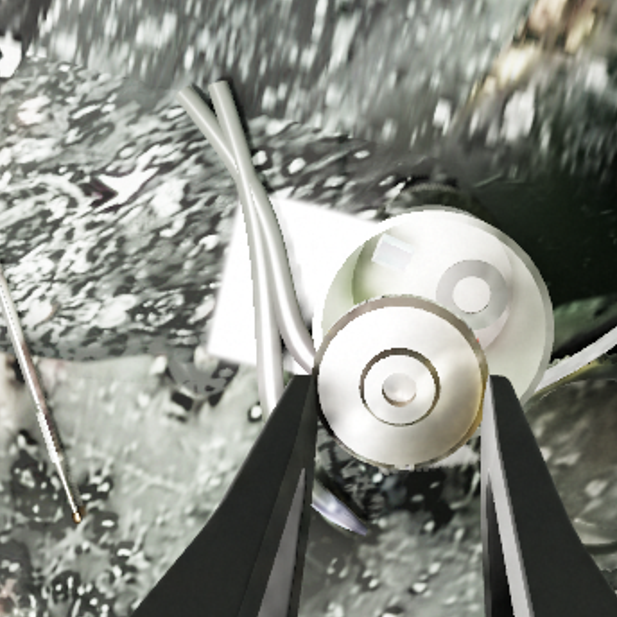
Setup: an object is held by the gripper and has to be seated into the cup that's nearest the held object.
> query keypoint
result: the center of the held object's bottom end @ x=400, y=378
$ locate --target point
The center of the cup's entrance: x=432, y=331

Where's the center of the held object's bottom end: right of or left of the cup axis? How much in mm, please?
left, 5.8 mm
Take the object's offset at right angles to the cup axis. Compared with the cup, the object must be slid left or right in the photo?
Right
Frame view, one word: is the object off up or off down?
up
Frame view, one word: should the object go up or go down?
down
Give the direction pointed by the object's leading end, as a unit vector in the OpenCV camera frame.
[0.05, -0.16, 0.99]
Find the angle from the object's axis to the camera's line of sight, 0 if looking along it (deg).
16 degrees
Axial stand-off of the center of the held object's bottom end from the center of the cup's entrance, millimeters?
Unclear when looking along the axis: probably 37 to 56 mm. A look from the side would settle it.
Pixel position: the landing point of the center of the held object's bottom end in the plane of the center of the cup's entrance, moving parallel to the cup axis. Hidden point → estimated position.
x=409, y=311
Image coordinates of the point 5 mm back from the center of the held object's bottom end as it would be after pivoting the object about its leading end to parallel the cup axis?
x=399, y=387
